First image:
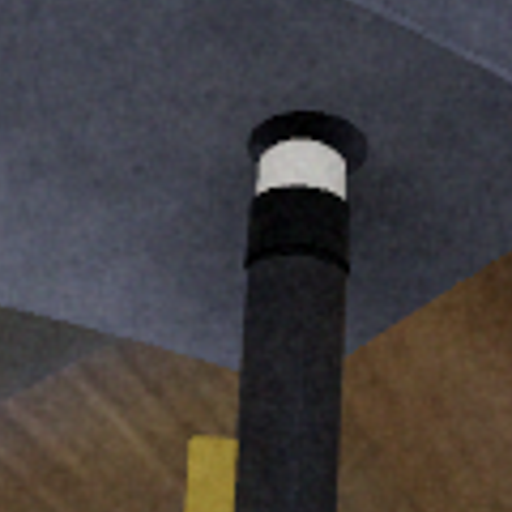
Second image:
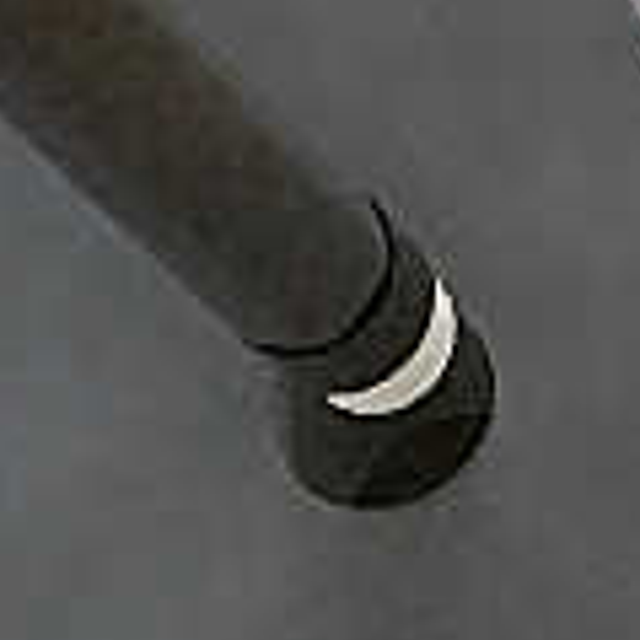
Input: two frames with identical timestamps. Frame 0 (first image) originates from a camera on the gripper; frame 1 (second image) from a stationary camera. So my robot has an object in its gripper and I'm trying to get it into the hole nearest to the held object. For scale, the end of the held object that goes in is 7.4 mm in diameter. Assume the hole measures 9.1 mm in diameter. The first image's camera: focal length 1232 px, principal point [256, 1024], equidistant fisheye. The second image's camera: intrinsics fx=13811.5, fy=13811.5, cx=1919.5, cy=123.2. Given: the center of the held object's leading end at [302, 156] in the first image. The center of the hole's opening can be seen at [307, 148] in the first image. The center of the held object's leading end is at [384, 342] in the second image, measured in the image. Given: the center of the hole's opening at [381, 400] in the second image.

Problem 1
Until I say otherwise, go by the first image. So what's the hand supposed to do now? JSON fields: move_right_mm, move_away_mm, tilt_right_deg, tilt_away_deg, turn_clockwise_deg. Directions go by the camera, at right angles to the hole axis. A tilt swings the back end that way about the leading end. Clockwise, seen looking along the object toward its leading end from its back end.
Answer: {"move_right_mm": 0.3, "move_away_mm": 1.6, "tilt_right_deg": 1, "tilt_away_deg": -6, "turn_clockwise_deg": 0}
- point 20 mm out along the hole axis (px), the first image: [298, 363]
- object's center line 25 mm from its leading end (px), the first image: [286, 457]
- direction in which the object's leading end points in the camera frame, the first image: [0.05, -0.99, -0.11]
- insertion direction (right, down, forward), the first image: [0.05, -1.00, -0.01]
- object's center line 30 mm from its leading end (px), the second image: [131, 104]
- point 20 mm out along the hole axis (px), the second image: [250, 205]
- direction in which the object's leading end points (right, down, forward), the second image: [0.21, 0.31, 0.93]
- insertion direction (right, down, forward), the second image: [0.15, 0.38, 0.91]
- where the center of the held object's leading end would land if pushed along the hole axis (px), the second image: [398, 363]
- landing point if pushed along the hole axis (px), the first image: [303, 135]
